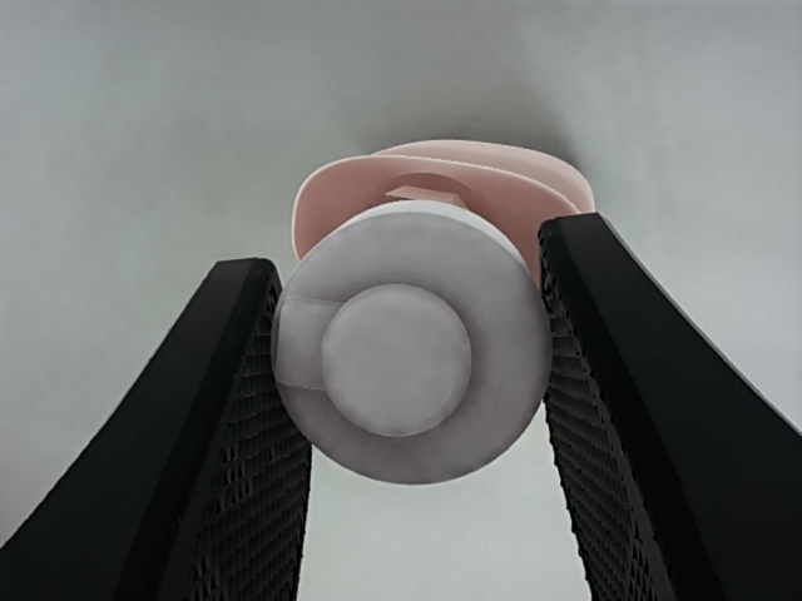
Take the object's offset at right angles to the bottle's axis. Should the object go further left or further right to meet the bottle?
left
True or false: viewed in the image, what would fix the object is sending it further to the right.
False
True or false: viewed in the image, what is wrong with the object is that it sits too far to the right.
True
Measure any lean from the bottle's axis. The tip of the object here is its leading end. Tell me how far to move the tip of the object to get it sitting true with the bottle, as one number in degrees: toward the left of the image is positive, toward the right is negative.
-7.6°
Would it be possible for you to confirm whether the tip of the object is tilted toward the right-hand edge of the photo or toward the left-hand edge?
It is tilted toward the left-hand edge.
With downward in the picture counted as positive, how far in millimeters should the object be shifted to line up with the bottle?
-1.4 mm
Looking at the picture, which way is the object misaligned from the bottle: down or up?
Down
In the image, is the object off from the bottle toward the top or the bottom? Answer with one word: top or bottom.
bottom
